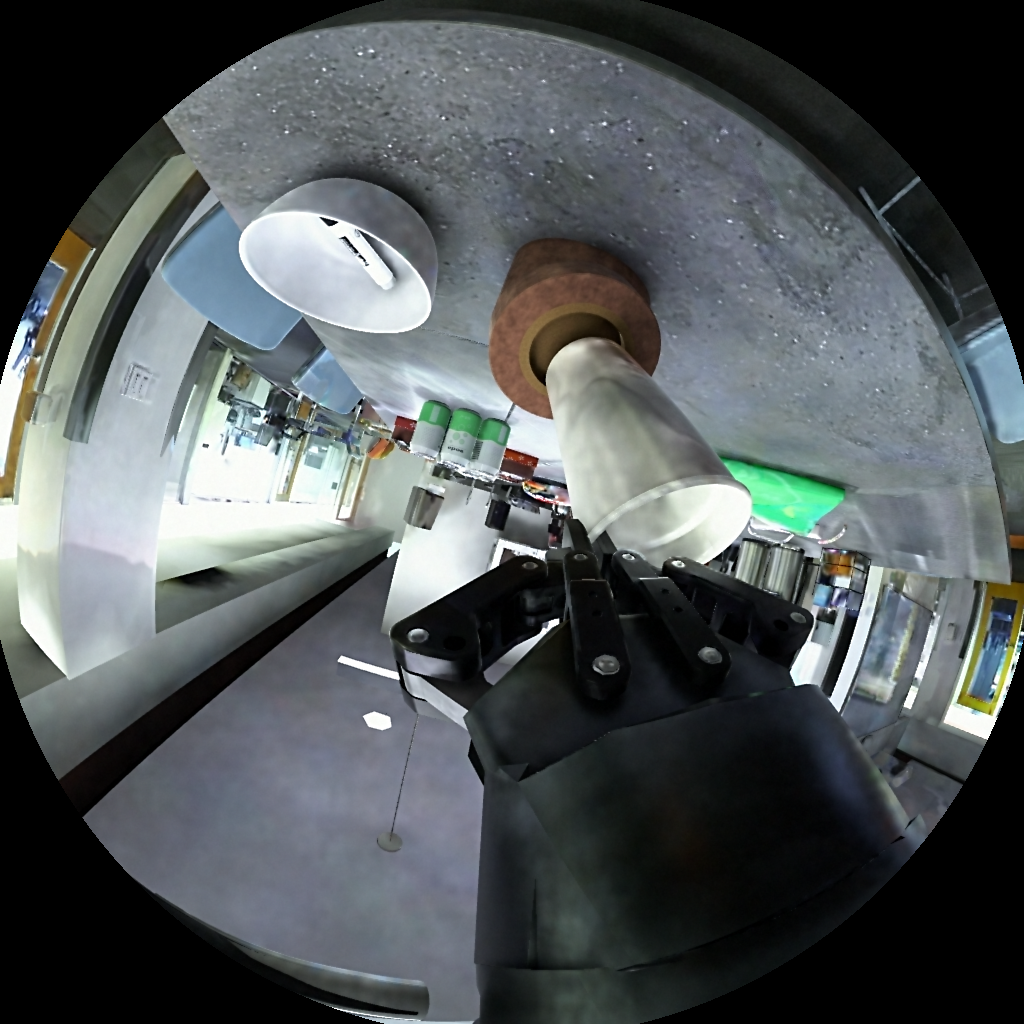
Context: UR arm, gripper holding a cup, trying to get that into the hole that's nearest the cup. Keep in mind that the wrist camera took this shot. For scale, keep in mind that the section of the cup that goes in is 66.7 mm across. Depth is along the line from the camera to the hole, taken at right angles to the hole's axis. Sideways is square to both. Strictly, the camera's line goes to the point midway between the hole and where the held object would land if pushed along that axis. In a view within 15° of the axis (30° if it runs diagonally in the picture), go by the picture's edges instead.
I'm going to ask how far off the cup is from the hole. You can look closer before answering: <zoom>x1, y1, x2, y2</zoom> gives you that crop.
<zoom>340, 250, 770, 680</zoom>
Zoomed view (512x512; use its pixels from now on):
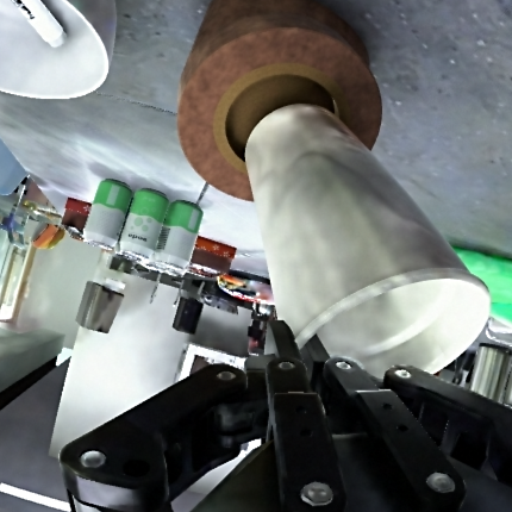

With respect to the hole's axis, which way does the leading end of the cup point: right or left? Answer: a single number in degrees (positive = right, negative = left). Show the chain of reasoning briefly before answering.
Leading end at (296, 149)
50 mm back along its center line: (322, 197)
If it were straight, that would be at (314, 200)
The difference has a component of 8.6 px right
At about 1.85 px/mm, that's 8.6 / 1.85 = 4.6 mm
Its rear end leans asin(4.6 / 50) = 5° that way, so its leading end points left
Final answer: -5

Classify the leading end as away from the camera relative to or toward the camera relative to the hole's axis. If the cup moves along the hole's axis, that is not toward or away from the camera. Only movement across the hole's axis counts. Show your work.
Leading end at (296, 149), hole at (283, 126)
Gap along the axis ≈ 3.4 mm
Pushed straight in, it lands at (295, 146)
Its miss has a component of 22.6 px away from the camera
Scale that way ≈ 1.34 px/mm
Offset = 22.6 / 1.34 = 16.9 mm
Final answer: Away

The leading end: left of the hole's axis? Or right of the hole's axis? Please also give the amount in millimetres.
Right, 2.7 mm
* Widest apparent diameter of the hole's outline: 115 px
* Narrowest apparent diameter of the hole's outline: 96 px
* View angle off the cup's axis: 36 degrees
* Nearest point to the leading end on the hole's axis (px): (284, 129)
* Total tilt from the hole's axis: 5 degrees
